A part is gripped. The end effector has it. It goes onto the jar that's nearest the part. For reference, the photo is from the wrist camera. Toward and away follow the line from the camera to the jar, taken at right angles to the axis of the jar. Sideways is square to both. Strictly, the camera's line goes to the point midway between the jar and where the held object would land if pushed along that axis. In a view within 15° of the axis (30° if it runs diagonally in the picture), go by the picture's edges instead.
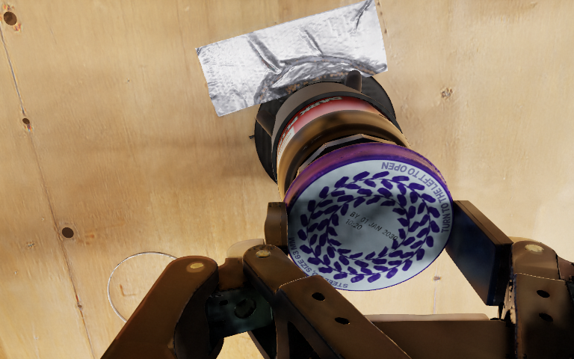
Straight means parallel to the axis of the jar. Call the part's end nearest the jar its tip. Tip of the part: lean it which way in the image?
Left

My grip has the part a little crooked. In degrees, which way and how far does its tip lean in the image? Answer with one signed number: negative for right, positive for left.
-5°

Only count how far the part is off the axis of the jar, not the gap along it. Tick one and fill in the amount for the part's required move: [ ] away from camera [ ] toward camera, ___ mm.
Away from camera, 2 mm

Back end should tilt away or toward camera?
toward

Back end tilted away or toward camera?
away
